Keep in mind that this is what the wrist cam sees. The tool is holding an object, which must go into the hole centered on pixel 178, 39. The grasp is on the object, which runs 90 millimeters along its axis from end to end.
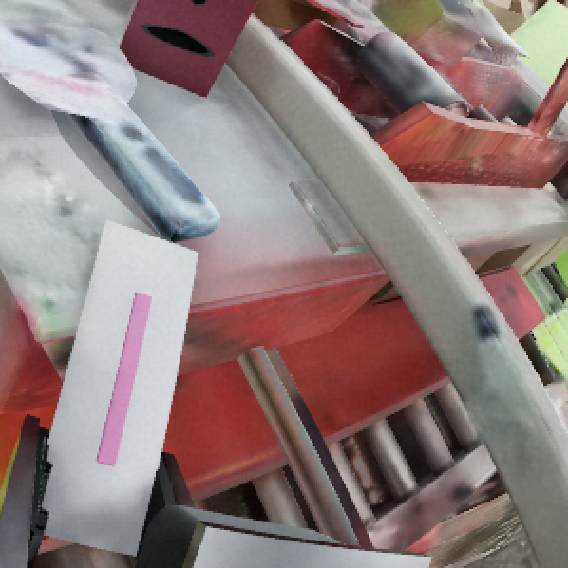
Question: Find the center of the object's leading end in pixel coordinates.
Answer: [153, 236]

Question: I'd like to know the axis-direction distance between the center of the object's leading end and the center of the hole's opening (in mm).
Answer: 113.5

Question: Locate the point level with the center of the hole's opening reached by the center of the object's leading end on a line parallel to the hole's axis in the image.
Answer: [170, 66]

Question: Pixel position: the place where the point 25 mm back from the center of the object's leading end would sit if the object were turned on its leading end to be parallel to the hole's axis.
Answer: [145, 300]

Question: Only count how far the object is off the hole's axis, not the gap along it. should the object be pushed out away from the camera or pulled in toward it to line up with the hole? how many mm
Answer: pulled in toward the camera, 14.4 mm

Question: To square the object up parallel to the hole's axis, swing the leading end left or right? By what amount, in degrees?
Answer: 4.4 degrees left

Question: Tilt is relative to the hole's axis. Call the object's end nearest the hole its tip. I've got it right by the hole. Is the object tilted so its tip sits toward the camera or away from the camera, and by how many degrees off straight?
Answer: Tip toward the camera, 14.0°

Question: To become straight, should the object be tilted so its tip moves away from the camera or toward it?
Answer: It should be tilted so its tip moves away from the camera.
